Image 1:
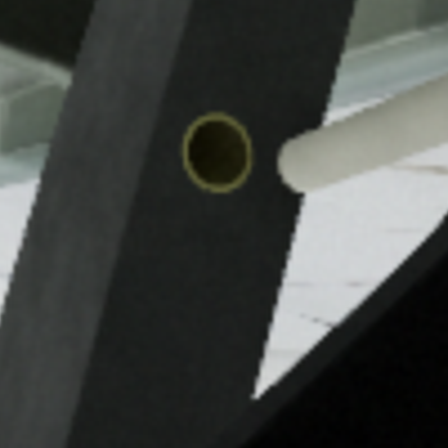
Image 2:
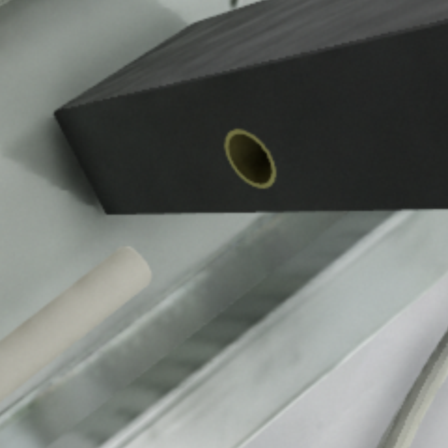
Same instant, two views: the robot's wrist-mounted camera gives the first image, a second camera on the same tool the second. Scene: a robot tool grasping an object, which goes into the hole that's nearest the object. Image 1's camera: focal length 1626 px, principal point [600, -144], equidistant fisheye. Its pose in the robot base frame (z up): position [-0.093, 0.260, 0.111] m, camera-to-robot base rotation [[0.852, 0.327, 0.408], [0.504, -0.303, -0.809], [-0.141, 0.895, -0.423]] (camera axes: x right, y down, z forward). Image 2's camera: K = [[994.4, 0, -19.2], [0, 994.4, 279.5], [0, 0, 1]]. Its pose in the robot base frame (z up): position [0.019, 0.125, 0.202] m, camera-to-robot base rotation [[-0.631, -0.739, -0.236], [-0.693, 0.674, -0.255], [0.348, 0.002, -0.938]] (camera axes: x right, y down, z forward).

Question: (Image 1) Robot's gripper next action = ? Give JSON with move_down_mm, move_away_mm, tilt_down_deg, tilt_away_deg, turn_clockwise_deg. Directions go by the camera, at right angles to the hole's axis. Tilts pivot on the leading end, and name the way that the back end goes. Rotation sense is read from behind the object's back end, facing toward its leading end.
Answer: {"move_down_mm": -3.8, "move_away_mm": 3.9, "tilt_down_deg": 6, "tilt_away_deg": 1, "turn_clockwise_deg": 0}
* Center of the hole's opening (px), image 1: [217, 153]
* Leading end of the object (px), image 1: [302, 165]
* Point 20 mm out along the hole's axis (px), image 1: [285, 139]
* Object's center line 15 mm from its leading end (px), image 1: [359, 143]
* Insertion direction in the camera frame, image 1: [-0.64, 0.24, 0.73]
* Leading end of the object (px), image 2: [137, 262]
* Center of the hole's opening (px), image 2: [249, 159]
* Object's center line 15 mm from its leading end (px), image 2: [63, 321]
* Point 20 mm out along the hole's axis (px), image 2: [161, 221]
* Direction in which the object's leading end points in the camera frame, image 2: [0.78, -0.59, 0.21]
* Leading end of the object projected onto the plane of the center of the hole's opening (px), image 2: [273, 165]
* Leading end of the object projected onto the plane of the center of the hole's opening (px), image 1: [198, 183]
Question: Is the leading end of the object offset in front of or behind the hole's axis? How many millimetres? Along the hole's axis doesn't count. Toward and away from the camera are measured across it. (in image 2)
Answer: 4.5 mm in front
